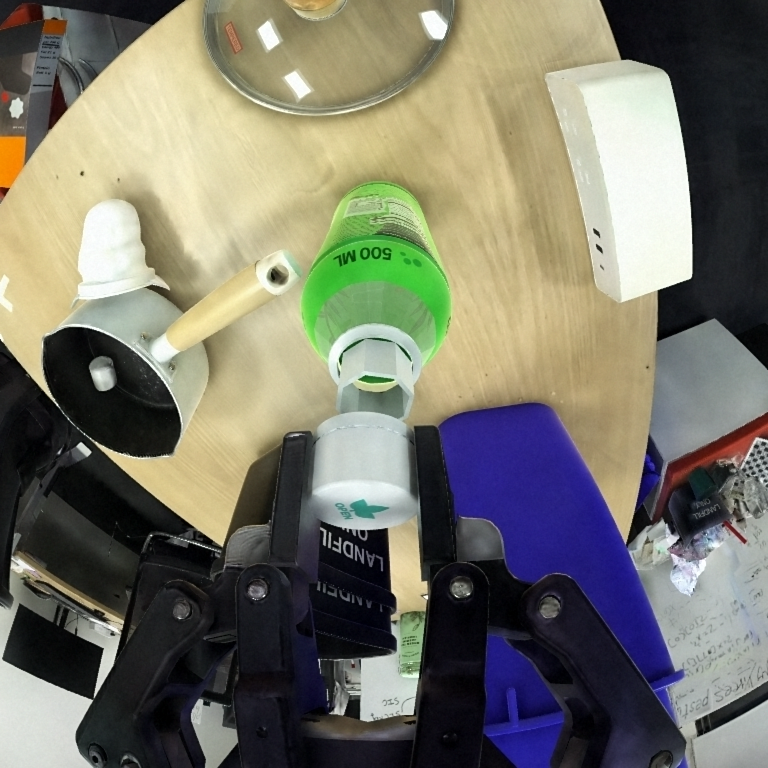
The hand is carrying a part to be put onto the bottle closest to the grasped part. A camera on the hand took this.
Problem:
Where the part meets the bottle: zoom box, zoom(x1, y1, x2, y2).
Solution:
zoom(210, 310, 430, 530)
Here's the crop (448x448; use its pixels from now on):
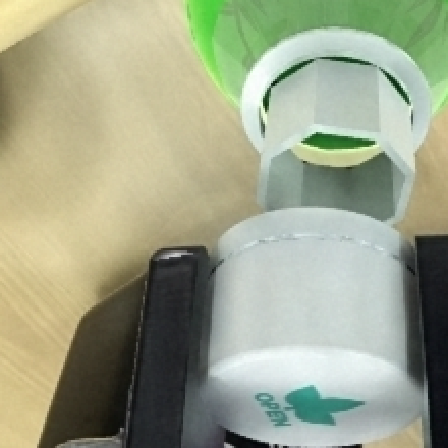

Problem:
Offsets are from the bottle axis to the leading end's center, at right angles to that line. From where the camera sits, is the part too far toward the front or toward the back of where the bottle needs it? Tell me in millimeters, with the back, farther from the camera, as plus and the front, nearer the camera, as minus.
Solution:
+3 mm

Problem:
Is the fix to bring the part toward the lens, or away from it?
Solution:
Toward the lens, 3 mm.

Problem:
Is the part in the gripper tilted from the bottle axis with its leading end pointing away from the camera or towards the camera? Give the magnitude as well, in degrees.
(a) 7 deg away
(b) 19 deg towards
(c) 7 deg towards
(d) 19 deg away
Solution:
c

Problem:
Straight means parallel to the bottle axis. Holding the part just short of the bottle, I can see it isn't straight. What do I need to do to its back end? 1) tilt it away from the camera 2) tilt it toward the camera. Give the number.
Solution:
2

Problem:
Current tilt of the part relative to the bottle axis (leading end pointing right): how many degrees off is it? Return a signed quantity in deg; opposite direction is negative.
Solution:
-1

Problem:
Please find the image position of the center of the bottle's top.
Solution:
(334, 188)

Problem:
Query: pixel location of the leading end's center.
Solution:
(314, 272)

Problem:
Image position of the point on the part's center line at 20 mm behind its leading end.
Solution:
(311, 402)

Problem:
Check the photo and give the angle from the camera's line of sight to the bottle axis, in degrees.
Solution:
42 deg

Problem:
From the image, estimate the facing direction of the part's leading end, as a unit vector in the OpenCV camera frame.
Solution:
[-0.01, -0.73, 0.68]

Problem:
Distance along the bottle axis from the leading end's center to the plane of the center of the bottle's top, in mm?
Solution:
14 mm

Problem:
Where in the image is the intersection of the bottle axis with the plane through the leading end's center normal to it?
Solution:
(332, 256)

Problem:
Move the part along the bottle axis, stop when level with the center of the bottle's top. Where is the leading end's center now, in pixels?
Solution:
(318, 204)
